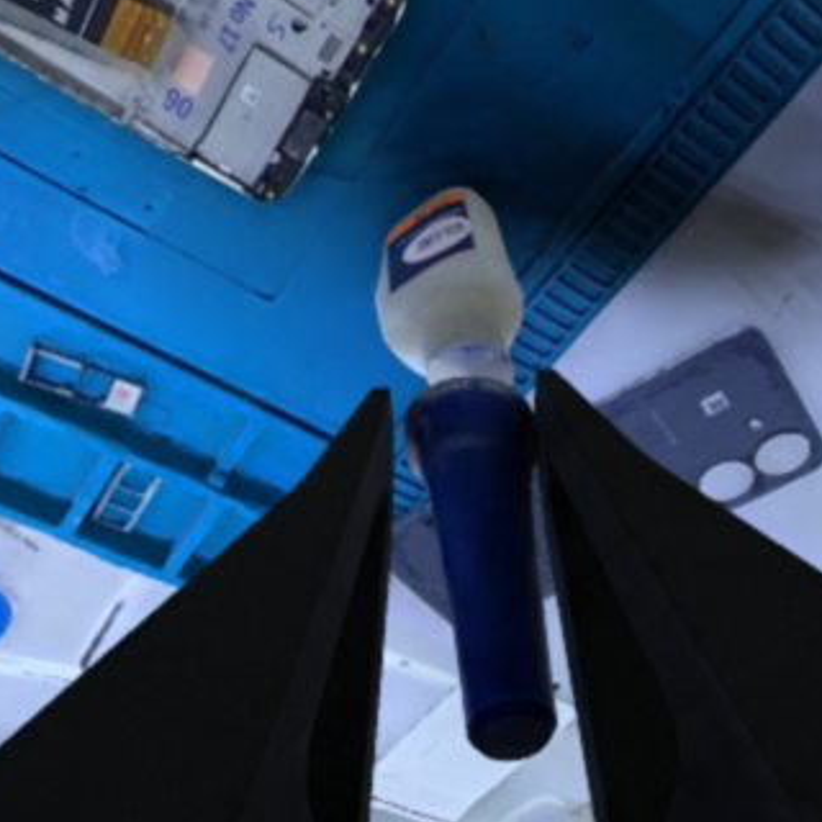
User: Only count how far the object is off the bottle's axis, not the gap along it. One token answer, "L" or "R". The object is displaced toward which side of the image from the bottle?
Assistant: L

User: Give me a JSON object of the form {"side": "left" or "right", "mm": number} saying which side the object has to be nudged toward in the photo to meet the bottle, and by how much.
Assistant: {"side": "right", "mm": 2}

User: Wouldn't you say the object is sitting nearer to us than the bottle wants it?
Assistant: Yes

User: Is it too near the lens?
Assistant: Yes
